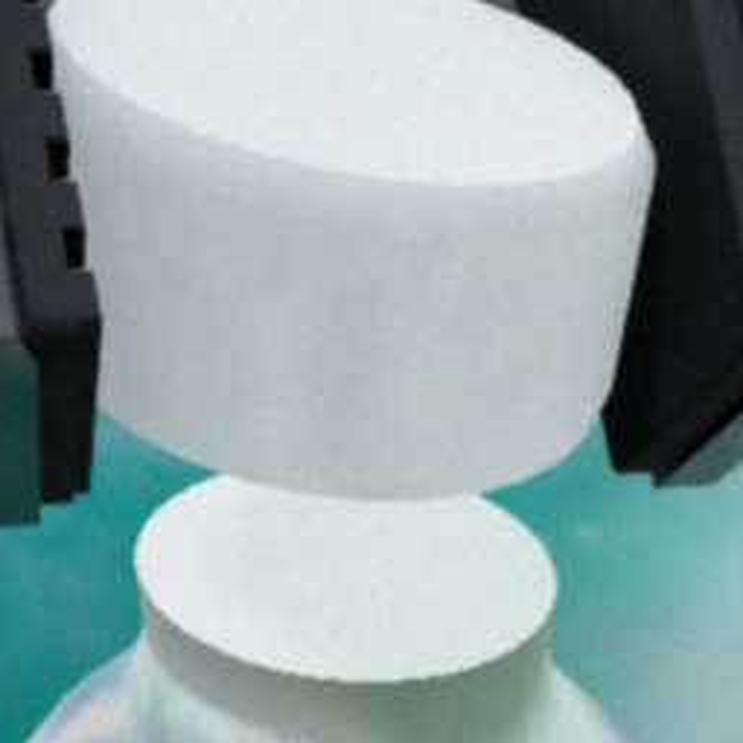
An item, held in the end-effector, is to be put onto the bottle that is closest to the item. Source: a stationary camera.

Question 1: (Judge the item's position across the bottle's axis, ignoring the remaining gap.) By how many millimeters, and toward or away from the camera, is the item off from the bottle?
1.6 mm away from the camera.
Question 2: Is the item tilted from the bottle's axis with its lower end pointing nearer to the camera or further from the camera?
further
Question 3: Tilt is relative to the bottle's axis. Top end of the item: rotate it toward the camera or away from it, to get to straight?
Away
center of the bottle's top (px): (351, 558)
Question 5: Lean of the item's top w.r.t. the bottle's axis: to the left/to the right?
right
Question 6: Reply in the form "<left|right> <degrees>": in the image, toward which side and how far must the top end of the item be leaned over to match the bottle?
left 2
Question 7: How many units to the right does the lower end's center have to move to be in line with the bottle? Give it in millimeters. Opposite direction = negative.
+1.4
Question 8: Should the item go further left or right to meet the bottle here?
right
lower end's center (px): (339, 344)
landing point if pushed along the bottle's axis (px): (332, 545)
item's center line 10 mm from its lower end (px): (350, 186)
